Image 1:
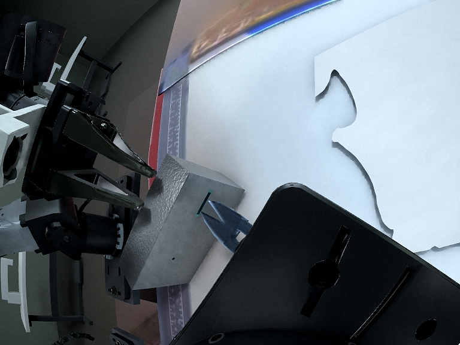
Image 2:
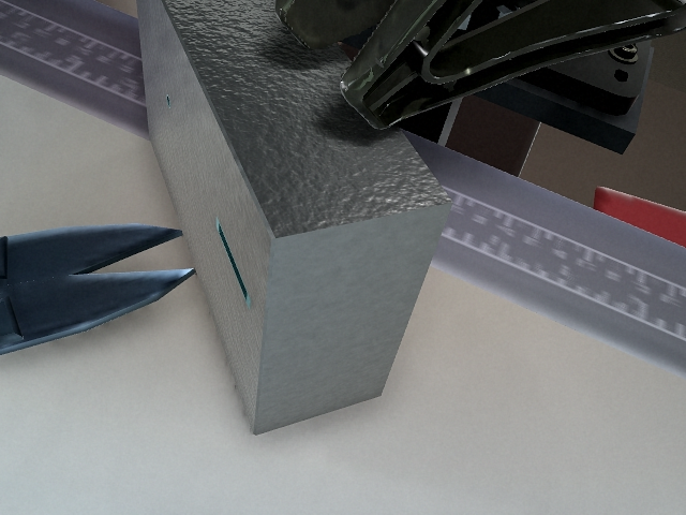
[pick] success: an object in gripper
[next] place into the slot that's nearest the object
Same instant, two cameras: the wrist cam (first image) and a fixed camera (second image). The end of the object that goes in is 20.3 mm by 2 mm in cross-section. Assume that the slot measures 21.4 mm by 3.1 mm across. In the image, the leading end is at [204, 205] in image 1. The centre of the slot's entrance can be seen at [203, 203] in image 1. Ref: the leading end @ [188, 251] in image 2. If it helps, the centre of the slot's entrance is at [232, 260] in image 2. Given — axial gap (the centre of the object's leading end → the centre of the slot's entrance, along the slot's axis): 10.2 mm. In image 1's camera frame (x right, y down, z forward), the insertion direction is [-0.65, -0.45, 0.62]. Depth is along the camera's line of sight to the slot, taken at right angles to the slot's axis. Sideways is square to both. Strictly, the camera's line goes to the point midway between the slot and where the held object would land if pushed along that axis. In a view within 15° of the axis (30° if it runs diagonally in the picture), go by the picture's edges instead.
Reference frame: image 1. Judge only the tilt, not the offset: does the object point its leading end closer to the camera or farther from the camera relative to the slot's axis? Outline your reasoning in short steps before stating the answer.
If it were straight, the object would be seen about 52° from end-on
It's seen about 54° from end-on
Its back end leans 54 - 52 = 2° farther from the camera, so its leading end points closer to the camera
Final answer: Closer

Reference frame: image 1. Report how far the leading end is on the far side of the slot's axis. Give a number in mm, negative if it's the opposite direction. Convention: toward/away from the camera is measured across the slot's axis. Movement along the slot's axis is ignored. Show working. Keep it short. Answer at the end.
Image 1: leading end at [204, 205], slot at [203, 203]
Image 2: leading end at [188, 251], slot at [232, 260]
Let g be the gap along the axis, d the offset away from image 1's camera, and s the offset downward in image 1
s ≈ 0.7 mm
In image 1 it looks 1.9 mm out along the axis: 0.78 g + 0.62 d = 1.9
In image 2 it looks 8.2 mm out along the axis: 0.98 g + 0.19 d + 0.06 s = 8.2
Solving: g = 10.2 mm, d = -9.8 mm
Final answer: -9.8

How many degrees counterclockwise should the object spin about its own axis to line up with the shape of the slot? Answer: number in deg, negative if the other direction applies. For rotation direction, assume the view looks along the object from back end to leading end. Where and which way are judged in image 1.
7

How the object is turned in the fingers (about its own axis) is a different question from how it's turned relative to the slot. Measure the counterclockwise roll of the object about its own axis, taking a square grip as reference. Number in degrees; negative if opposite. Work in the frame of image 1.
-7
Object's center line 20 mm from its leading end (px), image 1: [222, 221]
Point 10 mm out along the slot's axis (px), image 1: [210, 210]
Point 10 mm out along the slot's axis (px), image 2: [187, 270]
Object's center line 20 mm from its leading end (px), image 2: [85, 274]
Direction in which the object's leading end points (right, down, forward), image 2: [0.91, -0.23, 0.34]
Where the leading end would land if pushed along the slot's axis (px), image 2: [237, 241]
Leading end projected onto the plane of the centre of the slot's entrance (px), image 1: [197, 198]
